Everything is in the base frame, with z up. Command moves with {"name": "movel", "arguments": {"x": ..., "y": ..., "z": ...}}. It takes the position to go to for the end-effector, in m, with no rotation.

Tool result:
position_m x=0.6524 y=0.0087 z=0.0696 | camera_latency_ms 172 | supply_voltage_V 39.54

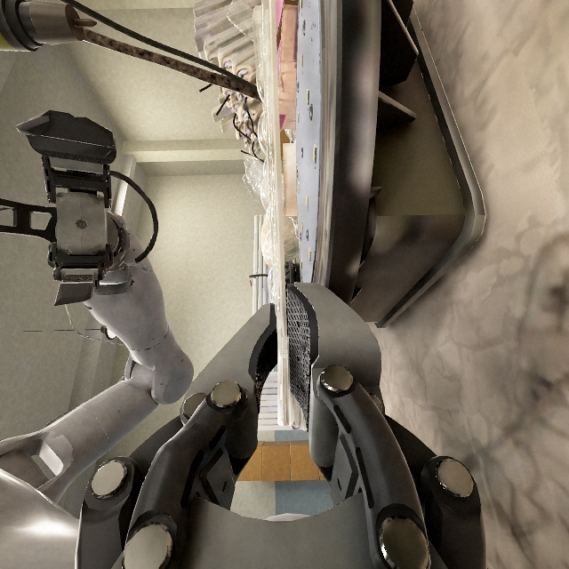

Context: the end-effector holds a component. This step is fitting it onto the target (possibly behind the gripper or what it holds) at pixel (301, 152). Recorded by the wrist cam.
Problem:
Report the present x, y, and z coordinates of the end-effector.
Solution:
x=0.6524 y=0.0087 z=0.0696
